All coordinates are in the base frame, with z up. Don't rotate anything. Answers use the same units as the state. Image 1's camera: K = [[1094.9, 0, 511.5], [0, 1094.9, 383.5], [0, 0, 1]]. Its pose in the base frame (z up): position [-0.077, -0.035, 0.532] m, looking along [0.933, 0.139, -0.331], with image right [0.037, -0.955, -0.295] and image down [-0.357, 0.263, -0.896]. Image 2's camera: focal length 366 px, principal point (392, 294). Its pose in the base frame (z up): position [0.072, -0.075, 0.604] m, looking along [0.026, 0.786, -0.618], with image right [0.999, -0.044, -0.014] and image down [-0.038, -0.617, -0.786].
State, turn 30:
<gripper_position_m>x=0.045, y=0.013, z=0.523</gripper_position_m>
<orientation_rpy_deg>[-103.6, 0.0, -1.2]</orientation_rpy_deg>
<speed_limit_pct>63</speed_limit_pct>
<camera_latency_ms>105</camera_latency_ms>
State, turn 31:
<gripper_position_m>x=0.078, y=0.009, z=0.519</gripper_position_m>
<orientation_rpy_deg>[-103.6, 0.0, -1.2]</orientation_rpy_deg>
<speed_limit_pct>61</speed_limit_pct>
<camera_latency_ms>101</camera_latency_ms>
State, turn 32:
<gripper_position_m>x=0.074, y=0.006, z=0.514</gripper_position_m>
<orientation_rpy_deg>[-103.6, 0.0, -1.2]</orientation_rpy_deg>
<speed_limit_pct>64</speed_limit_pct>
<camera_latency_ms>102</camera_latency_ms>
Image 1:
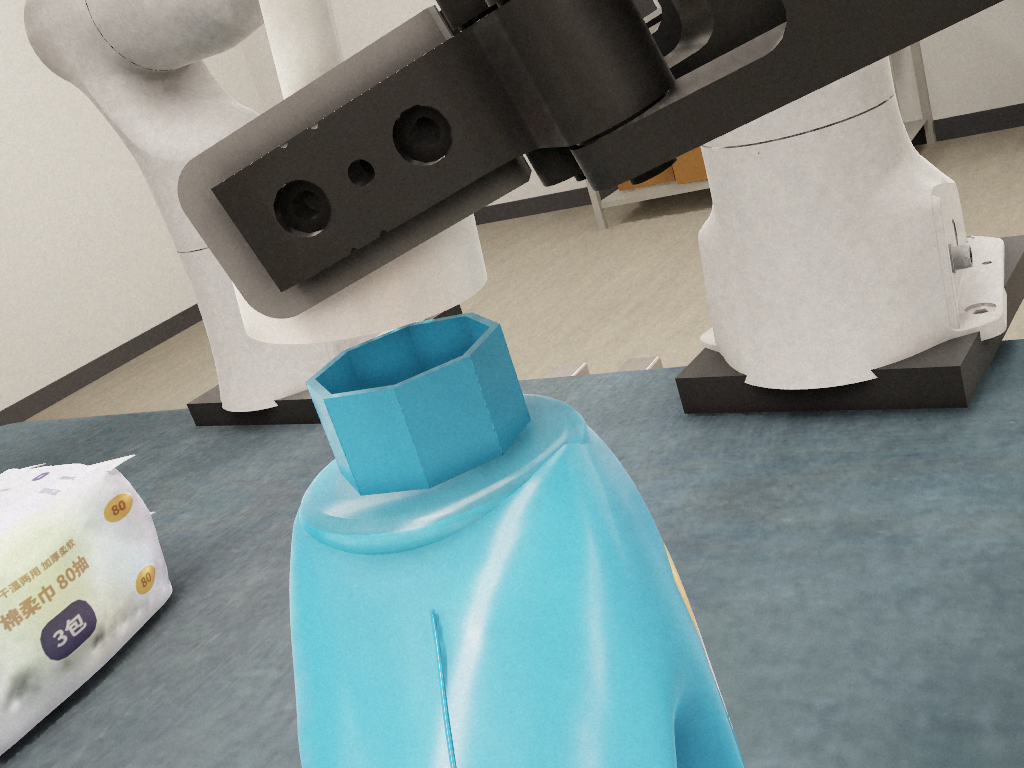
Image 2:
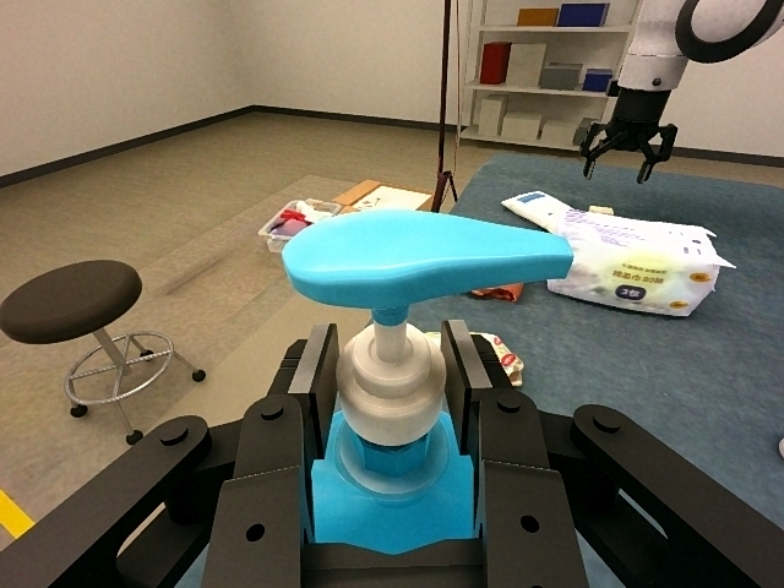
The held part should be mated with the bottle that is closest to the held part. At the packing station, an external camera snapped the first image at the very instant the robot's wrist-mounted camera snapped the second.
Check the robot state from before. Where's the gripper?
x=0.074, y=0.006, z=0.514
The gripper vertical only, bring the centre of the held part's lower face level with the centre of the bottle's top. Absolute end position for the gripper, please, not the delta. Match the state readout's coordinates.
x=0.074, y=0.006, z=0.505
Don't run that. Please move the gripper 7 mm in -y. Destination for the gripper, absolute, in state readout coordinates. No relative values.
x=0.074, y=-0.001, z=0.514
